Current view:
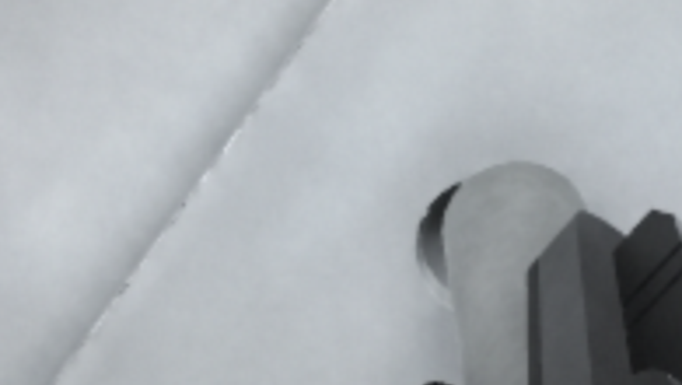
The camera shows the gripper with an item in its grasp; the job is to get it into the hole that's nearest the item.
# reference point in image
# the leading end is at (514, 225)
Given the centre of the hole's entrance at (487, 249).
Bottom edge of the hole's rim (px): (487, 318)
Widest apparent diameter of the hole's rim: 142 px
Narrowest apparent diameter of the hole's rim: 139 px
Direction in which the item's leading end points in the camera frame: [-0.11, -0.55, 0.83]
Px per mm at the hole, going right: 8.3
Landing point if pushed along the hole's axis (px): (516, 206)
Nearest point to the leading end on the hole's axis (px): (483, 272)

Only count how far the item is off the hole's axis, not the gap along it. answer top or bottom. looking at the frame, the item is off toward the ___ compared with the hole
top

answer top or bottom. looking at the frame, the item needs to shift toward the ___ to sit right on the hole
bottom

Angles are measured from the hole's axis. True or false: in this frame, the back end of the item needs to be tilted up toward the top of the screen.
True

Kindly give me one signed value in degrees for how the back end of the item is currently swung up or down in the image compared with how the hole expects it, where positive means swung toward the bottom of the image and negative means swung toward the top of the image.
+18°

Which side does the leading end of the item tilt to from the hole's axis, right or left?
Left

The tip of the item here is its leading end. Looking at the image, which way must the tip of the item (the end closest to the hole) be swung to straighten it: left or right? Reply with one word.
right

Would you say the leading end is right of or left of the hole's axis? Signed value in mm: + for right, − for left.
3.5

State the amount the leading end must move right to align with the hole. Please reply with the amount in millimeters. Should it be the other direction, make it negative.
-3.5
